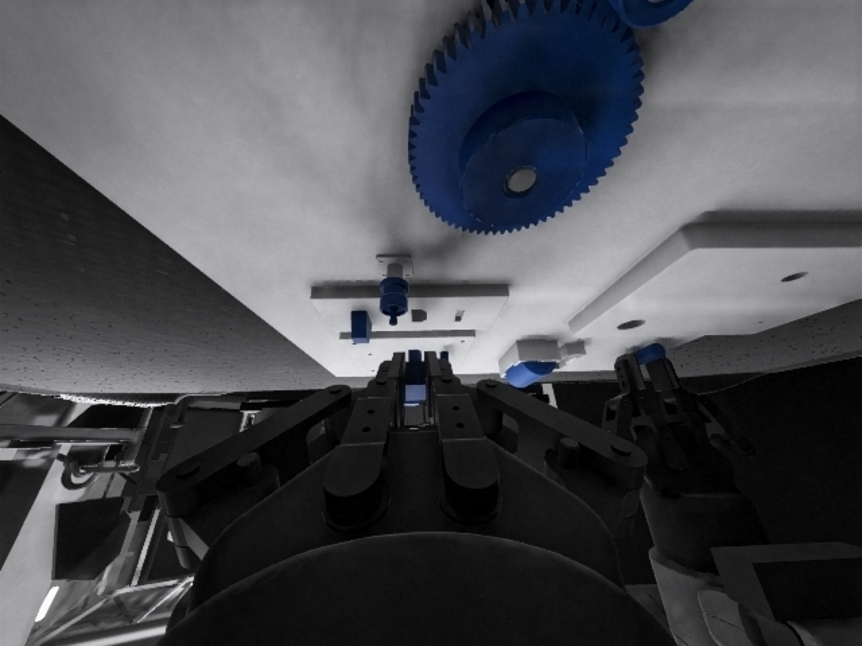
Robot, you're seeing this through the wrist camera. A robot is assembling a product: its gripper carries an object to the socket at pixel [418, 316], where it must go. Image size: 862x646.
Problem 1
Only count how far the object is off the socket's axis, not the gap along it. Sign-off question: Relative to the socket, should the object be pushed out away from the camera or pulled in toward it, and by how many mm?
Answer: In toward the camera, 10 mm
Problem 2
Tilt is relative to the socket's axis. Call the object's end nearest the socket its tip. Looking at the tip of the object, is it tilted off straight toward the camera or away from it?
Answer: Away
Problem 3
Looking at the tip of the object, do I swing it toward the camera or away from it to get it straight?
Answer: Toward
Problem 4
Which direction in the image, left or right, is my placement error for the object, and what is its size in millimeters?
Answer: Left, 3 mm
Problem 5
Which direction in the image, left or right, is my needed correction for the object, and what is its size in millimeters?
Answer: Right, 3 mm
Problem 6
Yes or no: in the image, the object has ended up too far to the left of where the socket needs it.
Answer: Yes
